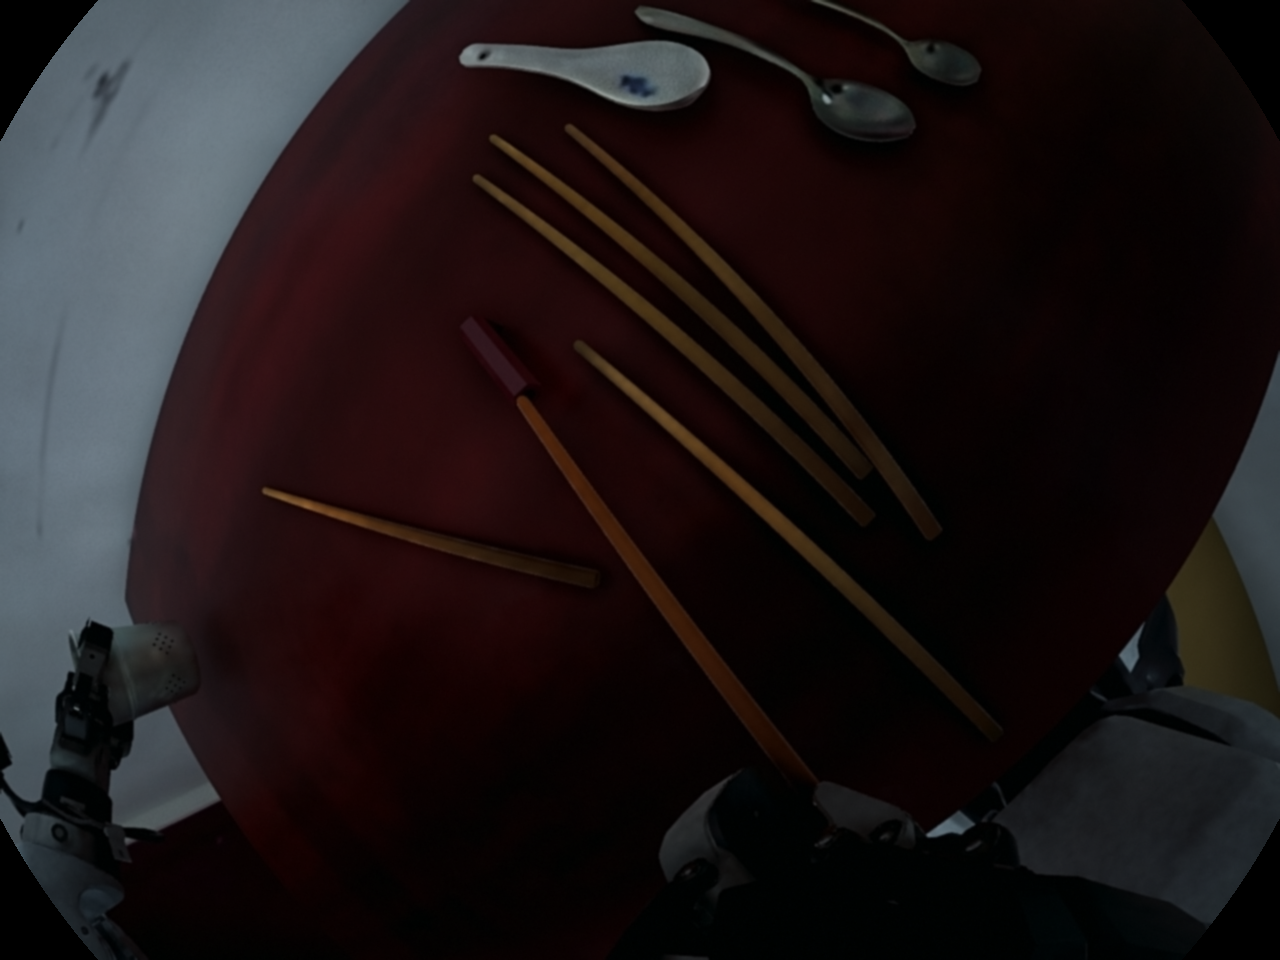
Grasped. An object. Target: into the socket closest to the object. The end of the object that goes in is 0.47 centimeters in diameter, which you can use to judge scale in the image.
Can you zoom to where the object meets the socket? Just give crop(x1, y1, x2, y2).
crop(480, 370, 580, 470)
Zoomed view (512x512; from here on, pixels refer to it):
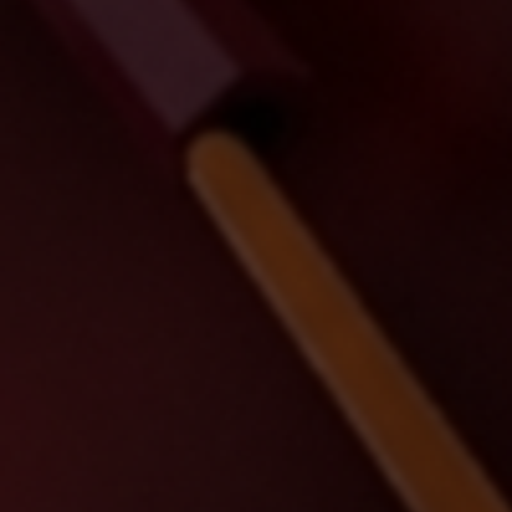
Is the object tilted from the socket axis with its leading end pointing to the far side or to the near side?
near side
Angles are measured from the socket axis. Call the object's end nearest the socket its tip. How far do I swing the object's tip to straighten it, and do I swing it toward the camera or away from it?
3°, away from the camera
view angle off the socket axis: 53 degrees
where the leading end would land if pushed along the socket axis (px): [192, 128]
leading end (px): [207, 147]
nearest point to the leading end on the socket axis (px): [259, 151]
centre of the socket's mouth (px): [244, 133]
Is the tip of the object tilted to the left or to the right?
The tip is tilted to the right.
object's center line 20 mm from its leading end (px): [349, 351]
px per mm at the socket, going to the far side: 8.4
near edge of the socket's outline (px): [227, 112]
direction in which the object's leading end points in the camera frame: [-0.58, -0.75, 0.32]
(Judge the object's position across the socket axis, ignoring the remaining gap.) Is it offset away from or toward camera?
Toward
